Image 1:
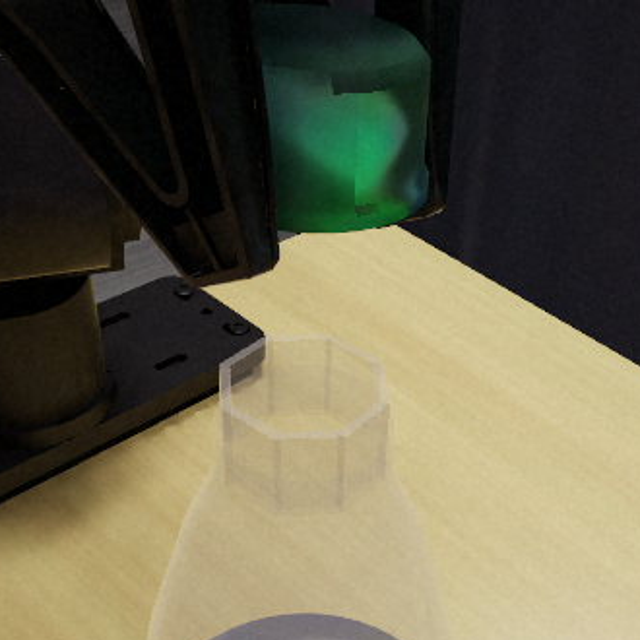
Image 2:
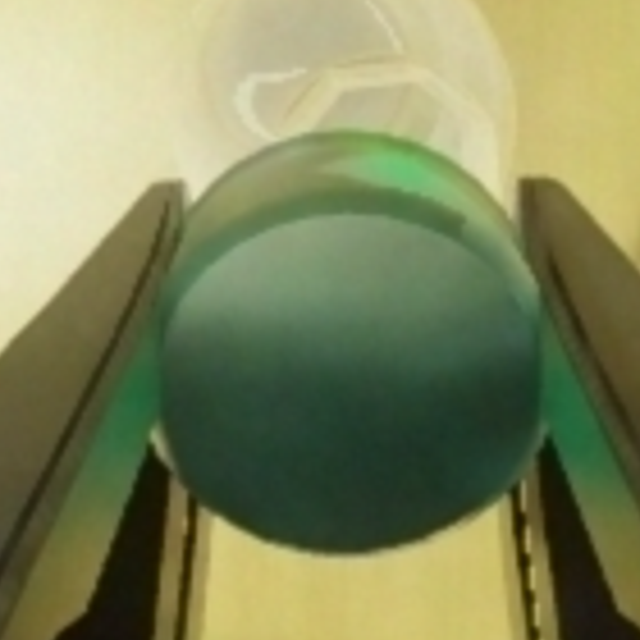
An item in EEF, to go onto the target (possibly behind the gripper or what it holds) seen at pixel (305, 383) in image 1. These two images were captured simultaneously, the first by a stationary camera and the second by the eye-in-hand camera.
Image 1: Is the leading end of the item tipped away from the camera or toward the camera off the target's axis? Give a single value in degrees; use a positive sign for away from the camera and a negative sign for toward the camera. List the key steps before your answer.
If it were straight, the item would be seen about 61° from end-on
It's seen about 67° from end-on
Its rear end leans 67 - 61 = 6° away from the camera, so its leading end points toward the camera
Answer: -6
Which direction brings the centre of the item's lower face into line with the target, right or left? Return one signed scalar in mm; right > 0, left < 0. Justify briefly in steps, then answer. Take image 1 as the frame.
Leading end at [307, 180], target at [305, 383]
Gap along the axis ≈ 26.5 mm
Pushed straight on, it lands at [306, 340]
Its miss has a component of 0.7 px right
Scale that way ≈ 6.97 px/mm
Offset = 0.7 / 6.97 = 0.1 mm
Answer: -0.1
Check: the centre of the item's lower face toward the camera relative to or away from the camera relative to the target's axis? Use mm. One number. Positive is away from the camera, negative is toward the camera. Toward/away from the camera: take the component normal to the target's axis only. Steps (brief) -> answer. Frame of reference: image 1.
Leading end at [307, 180], target at [305, 383]
Gap along the axis ≈ 26.5 mm
Pushed straight on, it lands at [306, 340]
Its miss has a component of 42.6 px away from the camera
Scale that way ≈ 4.22 px/mm
Offset = 42.6 / 4.22 = 10.1 mm
Answer: +10.1
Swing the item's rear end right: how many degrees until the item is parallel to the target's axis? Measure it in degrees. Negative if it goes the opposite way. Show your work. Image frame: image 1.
Leading end at [307, 180]
10 mm back along its center line: [307, 105]
If it were straight, that would be at [308, 108]
The difference has a component of 0.4 px left
At about 8.05 px/mm, that's 0.4 / 8.05 = 0.0 mm
Its rear end leans asin(0.0 / 10) = 0° that way
Answer: 0
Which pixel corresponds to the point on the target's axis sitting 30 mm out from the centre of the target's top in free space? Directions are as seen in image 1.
[306, 194]
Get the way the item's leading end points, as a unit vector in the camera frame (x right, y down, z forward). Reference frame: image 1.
[-0.12, 0.79, 0.60]
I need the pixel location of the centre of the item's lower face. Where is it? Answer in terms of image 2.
[346, 308]
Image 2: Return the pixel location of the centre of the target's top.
[391, 178]
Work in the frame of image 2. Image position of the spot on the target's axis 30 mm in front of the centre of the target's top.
[434, 233]
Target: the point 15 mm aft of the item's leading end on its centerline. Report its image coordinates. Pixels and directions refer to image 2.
[349, 375]
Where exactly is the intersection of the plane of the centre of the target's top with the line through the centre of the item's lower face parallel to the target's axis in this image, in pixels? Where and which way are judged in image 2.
[327, 245]
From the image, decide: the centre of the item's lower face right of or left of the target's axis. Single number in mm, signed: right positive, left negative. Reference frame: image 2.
-7.0
